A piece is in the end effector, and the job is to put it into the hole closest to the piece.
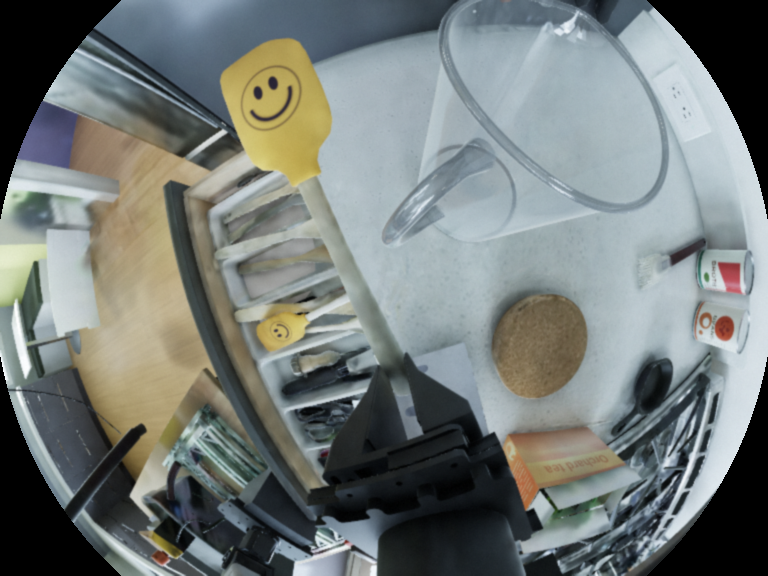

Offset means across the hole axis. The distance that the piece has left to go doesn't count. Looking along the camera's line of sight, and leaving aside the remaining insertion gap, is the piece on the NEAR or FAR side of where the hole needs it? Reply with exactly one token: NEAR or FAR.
NEAR
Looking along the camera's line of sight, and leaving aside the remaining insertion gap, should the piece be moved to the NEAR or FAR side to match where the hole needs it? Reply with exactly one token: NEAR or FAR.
FAR
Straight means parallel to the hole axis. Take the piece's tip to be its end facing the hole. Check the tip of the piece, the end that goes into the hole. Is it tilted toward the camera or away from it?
Toward the camera
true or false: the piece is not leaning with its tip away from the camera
true
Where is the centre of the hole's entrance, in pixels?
[418, 409]
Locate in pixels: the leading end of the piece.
[408, 392]
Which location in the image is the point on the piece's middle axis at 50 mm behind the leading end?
[380, 337]
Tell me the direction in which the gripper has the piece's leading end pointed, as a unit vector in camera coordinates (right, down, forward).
[0.38, 0.86, 0.34]
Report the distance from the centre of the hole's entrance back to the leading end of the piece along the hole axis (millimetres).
27.3 mm
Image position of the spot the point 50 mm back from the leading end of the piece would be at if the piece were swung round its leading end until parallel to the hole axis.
[380, 344]
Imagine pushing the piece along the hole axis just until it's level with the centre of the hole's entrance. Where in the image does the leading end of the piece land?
[420, 412]
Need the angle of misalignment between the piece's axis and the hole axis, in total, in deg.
7°
